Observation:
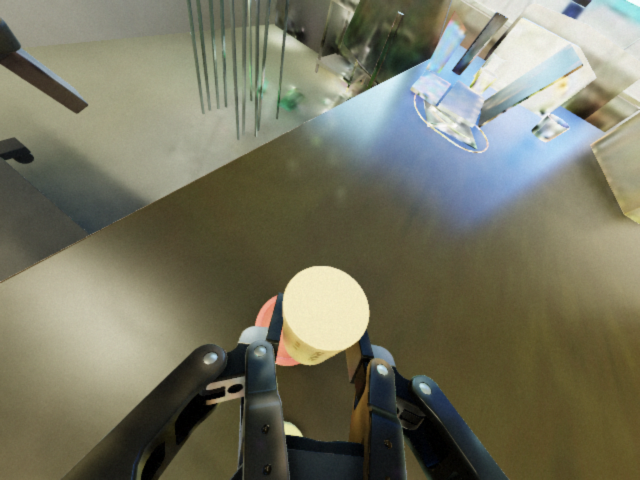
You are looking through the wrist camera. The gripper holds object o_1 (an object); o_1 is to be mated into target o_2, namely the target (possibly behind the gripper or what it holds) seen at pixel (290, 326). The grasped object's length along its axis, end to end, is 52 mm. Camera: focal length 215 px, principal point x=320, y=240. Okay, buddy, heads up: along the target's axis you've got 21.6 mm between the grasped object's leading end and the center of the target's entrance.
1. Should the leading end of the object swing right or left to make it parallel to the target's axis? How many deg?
4° left

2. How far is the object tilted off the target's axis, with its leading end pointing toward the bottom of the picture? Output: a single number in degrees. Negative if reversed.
10

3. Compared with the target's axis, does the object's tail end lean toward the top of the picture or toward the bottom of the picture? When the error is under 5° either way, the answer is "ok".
Up

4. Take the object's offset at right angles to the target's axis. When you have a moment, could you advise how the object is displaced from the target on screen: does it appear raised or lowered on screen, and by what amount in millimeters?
Lowered, 8.7 mm

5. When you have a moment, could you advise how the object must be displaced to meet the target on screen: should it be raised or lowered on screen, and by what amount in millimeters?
Raised, 8.7 mm
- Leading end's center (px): x=309, y=334
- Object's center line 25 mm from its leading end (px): x=316, y=321
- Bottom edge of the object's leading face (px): x=309, y=365
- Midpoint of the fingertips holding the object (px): x=316, y=309
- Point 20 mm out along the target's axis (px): x=295, y=321
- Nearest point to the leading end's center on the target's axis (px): x=295, y=320
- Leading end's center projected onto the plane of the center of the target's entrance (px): x=302, y=338
